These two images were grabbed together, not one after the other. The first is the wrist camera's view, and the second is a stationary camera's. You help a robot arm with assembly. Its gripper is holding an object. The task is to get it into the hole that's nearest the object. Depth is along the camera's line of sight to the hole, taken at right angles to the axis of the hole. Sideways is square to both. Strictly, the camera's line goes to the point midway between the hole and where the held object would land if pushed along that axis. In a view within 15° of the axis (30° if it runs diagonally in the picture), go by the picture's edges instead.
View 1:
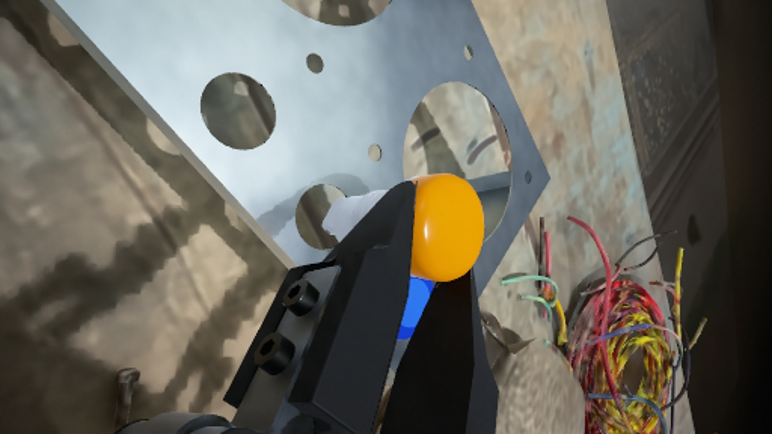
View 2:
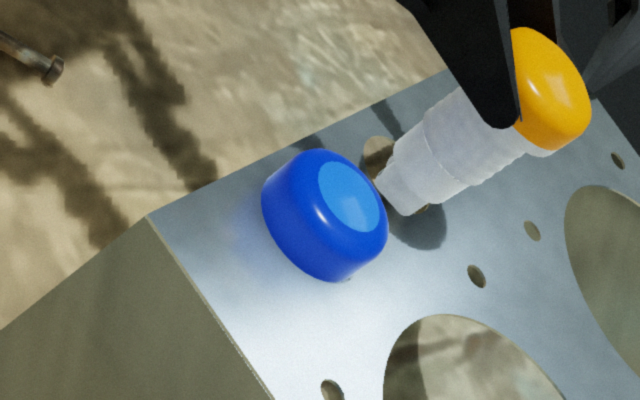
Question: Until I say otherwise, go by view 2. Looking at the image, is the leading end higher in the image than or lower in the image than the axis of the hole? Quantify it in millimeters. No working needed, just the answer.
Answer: Lower, 2.4 mm
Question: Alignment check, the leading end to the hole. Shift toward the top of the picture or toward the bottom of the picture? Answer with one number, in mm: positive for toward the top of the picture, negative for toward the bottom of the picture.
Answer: +2.4
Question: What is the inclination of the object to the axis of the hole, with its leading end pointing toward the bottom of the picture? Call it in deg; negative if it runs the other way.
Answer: -1
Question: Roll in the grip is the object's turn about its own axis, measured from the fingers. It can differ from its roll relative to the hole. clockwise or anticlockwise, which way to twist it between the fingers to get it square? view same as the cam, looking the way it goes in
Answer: clockwise
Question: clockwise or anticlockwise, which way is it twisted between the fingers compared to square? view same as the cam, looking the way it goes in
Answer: anticlockwise
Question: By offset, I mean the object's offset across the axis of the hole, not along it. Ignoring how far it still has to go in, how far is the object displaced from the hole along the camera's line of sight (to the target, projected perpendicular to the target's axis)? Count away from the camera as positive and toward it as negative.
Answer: -5.6 mm
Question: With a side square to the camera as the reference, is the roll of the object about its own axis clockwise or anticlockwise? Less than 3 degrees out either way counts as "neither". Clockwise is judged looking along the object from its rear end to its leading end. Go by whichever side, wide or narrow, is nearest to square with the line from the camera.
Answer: Anticlockwise
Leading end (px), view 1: (340, 223)
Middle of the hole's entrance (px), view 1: (325, 216)
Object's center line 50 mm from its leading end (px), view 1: (458, 228)
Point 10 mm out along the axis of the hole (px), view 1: (342, 217)
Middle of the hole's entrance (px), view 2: (397, 174)
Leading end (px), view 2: (394, 189)
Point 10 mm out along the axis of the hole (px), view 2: (426, 152)
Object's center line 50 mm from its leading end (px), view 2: (557, 72)
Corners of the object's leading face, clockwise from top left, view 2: (387, 157), (419, 193), (401, 221), (368, 185)
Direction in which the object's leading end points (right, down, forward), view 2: [-0.66, 0.49, 0.57]
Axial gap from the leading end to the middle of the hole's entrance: 0.4 mm
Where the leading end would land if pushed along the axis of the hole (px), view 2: (393, 190)
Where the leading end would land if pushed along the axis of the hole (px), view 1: (339, 223)
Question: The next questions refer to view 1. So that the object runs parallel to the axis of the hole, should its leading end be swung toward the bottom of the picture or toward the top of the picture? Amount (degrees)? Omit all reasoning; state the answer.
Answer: 0 degrees
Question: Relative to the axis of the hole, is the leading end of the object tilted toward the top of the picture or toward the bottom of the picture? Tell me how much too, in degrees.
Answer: 0 degrees
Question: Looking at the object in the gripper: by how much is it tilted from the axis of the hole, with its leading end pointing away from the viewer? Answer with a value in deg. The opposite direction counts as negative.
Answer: -1
